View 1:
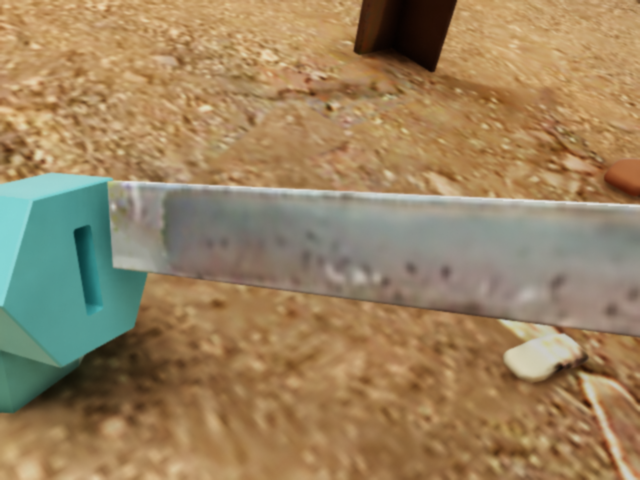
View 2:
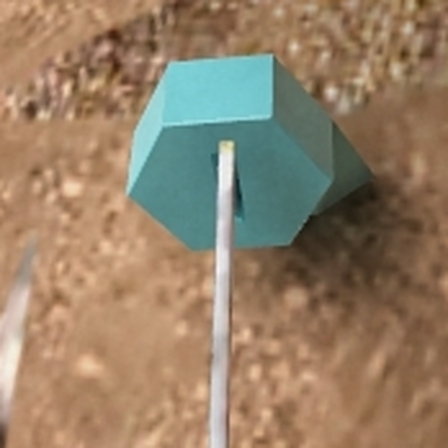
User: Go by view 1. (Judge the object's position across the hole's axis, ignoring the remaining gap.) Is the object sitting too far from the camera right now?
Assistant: No
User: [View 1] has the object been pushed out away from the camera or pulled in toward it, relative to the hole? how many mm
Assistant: pulled in toward the camera, 3.3 mm
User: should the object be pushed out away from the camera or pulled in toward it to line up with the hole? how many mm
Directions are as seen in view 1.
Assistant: pushed out away from the camera, 3.3 mm
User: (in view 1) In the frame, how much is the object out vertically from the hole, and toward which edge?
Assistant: 10.9 mm, toward the top edge
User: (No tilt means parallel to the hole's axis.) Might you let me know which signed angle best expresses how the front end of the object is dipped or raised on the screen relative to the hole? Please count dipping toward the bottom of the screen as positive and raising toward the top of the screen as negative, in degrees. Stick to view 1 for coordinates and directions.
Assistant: +1.8°
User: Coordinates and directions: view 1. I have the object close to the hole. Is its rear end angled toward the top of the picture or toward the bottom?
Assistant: Top
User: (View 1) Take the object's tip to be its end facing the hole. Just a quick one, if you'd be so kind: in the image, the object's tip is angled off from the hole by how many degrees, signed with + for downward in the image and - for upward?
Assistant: +1.8°
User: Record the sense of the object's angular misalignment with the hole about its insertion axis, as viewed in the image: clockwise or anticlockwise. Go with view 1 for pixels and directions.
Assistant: clockwise
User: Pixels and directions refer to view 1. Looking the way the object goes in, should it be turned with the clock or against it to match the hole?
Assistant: Against it
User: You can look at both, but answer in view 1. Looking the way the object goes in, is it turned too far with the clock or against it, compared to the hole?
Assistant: With it
